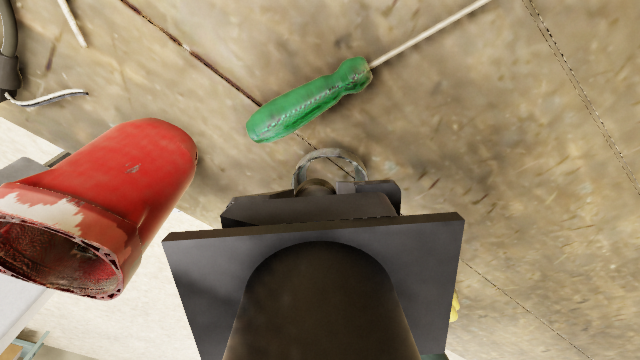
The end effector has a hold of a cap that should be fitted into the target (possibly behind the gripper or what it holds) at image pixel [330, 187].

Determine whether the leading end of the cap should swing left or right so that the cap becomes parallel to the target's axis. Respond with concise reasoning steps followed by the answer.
Leading end at (315, 197)
10 mm back along its center line: (316, 203)
If it were straight, that would be at (314, 207)
The difference has a component of 1.0 px right
At about 1.4 px/mm, that's 1.0 / 1.4 = 0.7 mm
Its tail end leans asin(0.7 / 10) = 4° that way, so its leading end points left
Answer: Right
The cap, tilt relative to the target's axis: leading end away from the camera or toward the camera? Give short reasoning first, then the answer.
Leading end at (315, 197)
10 mm back along its center line: (316, 203)
If it were straight, that would be at (314, 207)
The difference has a component of 3.1 px toward the camera
At about 1.02 px/mm, that's 3.1 / 1.02 = 3.0 mm
Its tail end leans asin(3.0 / 10) = 17° that way, so its leading end points away from the camera
Answer: Away
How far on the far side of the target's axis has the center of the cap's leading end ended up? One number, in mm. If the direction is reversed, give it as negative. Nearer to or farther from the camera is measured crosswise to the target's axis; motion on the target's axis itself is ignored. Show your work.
Leading end at (315, 197), target at (330, 187)
Gap along the axis ≈ 17.6 mm
Pushed straight in, it lands at (317, 183)
Its miss has a component of 4.0 px toward the camera
Scale that way ≈ 0.96 px/mm
Offset = 4.0 / 0.96 = 4.2 mm
Answer: -4.2
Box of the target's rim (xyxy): [293, 157, 366, 213]
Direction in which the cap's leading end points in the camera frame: [-0.03, -0.35, 0.94]
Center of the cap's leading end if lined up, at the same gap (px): (329, 202)
